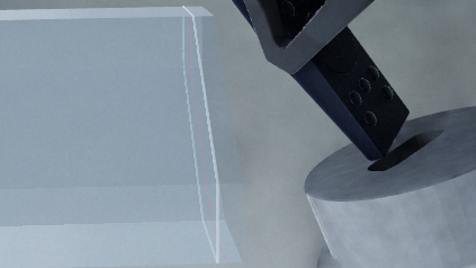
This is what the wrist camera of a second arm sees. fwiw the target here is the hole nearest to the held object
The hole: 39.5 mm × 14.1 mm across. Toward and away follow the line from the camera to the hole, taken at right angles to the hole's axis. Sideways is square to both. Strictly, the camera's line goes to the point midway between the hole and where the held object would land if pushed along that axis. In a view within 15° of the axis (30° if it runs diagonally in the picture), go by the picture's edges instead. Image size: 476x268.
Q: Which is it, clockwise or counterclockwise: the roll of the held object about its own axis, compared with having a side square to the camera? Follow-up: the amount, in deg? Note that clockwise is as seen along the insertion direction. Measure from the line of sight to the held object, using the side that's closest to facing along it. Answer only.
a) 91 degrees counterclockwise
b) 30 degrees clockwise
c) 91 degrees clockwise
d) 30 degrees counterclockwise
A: b
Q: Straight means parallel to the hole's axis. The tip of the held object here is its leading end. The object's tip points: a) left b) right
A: b
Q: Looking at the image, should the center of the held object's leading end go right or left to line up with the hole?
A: right
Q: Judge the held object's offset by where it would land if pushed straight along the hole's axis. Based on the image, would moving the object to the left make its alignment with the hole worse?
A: Yes
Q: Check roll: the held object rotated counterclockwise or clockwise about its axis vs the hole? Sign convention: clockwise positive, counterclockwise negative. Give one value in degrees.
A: -18
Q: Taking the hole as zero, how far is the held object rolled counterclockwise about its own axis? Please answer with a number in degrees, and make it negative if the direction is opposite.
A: 18
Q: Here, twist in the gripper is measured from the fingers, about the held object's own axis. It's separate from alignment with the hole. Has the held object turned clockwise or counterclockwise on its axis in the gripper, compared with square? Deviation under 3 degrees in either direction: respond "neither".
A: counterclockwise
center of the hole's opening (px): (404, 150)
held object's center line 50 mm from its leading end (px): (322, 50)
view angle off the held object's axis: 71 degrees
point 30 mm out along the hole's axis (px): (382, 89)
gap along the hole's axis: 8.0 mm
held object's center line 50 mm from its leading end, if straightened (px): (350, 33)
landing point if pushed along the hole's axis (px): (395, 154)
